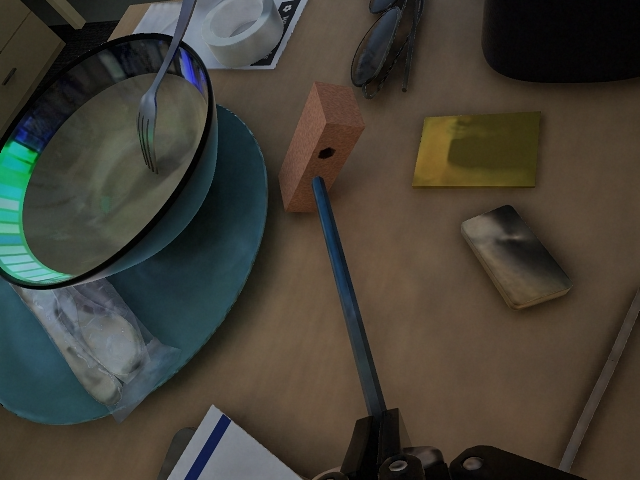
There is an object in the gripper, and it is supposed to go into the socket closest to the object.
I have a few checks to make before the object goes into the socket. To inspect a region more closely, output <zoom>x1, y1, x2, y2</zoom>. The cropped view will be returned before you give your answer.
<zoom>280, 110, 380, 210</zoom>
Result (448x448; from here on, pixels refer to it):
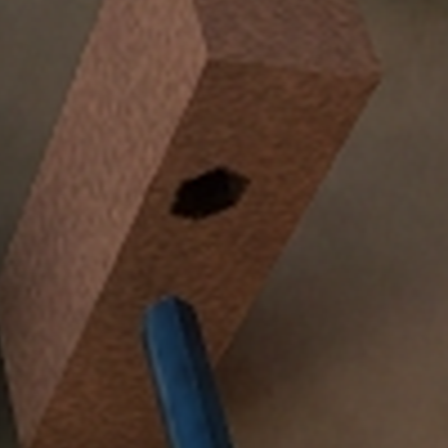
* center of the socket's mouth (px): (208,194)
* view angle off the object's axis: 48°
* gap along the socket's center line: 9.1 mm

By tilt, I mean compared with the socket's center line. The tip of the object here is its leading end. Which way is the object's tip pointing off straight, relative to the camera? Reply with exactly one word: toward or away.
away

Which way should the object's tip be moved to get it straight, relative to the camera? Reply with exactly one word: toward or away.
toward
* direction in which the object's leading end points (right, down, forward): [-0.19, -0.82, 0.55]
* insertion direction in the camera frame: [-0.20, -0.86, 0.47]

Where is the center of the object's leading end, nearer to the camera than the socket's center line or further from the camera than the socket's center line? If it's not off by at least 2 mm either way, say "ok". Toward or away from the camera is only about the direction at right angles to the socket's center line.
further

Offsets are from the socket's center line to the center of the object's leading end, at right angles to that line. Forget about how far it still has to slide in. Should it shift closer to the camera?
Yes
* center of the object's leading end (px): (165,313)
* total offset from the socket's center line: 12.8 mm
